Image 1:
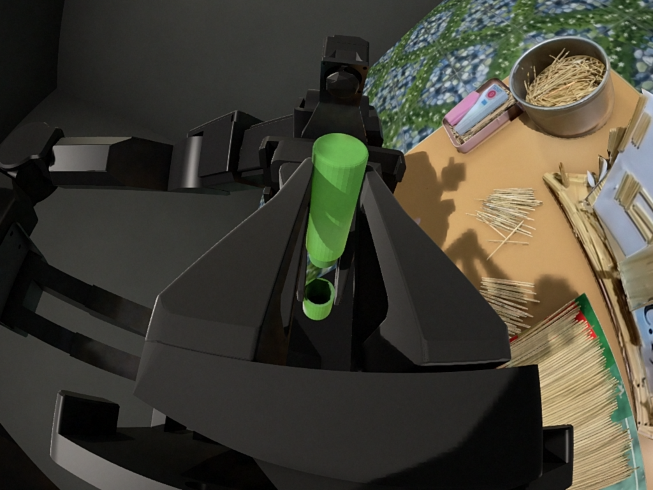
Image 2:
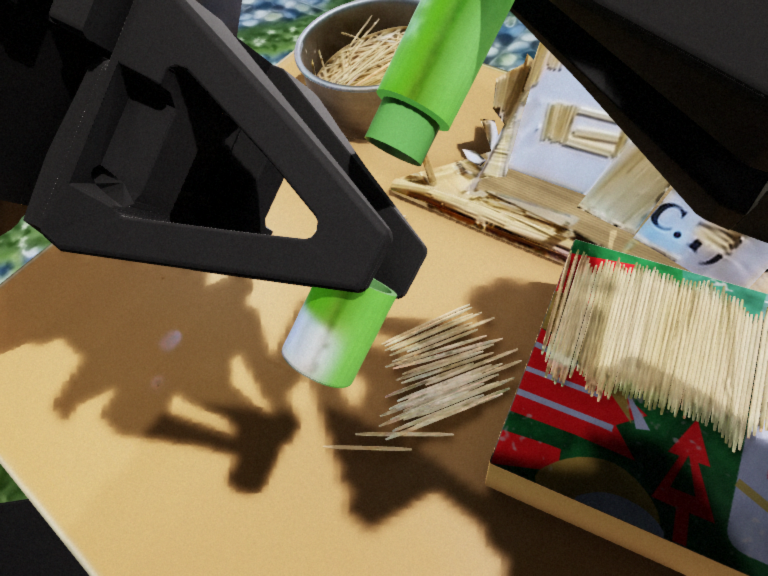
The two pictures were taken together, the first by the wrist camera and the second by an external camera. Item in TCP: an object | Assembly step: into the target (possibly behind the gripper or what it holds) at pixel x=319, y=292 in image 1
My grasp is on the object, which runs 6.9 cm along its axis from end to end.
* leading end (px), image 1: (323, 255)
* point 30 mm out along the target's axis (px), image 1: (322, 267)
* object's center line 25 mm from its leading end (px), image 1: (328, 226)
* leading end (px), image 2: (392, 151)
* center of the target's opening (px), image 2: (361, 277)
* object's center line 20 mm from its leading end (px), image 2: (432, 71)
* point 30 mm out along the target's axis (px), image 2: (419, 160)
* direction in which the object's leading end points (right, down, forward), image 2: [-0.45, 0.89, 0.12]
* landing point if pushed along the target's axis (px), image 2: (337, 264)
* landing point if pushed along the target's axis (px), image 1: (319, 281)
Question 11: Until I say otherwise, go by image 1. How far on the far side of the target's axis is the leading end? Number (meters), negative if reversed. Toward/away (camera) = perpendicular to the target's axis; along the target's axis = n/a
0.007
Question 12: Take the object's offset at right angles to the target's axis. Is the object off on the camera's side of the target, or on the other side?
the other side
